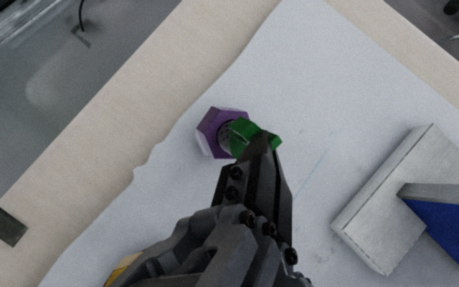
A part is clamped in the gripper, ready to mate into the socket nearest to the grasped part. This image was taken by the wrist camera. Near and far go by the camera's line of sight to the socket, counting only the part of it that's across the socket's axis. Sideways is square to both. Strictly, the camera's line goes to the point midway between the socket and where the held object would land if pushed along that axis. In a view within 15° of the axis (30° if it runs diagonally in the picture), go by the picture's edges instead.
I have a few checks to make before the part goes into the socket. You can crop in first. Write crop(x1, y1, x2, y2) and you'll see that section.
crop(190, 60, 320, 190)
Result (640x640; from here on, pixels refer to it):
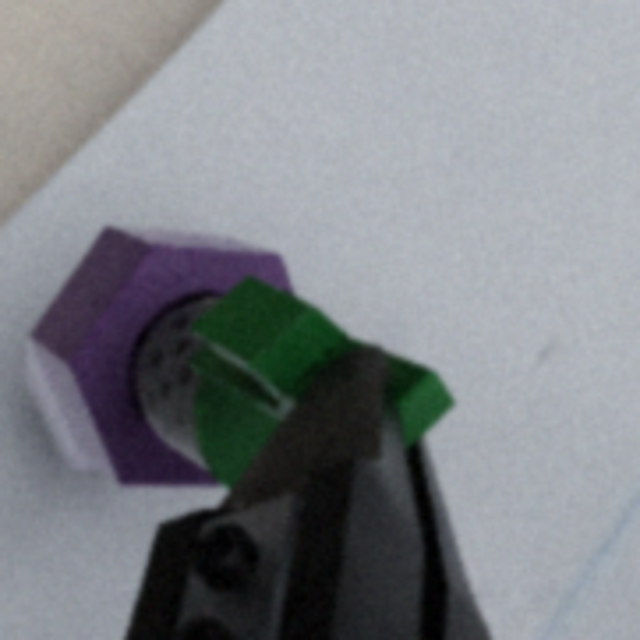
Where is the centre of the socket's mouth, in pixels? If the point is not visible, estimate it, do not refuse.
x=202, y=371
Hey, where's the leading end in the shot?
x=198, y=368
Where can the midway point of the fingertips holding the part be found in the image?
x=369, y=354
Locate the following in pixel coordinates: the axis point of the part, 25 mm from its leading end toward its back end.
x=275, y=409
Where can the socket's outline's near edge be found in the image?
x=138, y=334
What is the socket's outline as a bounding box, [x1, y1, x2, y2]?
[126, 291, 275, 449]
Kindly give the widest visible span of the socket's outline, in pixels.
163
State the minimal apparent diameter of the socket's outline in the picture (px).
143
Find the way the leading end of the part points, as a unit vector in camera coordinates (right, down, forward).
[-0.41, -0.25, 0.88]
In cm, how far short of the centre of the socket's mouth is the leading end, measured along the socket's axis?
0.2 cm
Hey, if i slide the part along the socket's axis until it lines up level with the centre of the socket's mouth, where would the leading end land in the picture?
x=192, y=364
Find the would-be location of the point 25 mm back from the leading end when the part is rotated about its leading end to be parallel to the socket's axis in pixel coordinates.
x=274, y=412
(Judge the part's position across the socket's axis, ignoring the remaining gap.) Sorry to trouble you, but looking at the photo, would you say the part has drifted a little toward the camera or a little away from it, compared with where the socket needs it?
toward
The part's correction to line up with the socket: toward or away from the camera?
Away
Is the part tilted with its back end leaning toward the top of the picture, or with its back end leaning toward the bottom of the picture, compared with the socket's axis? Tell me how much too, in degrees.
1 degree up
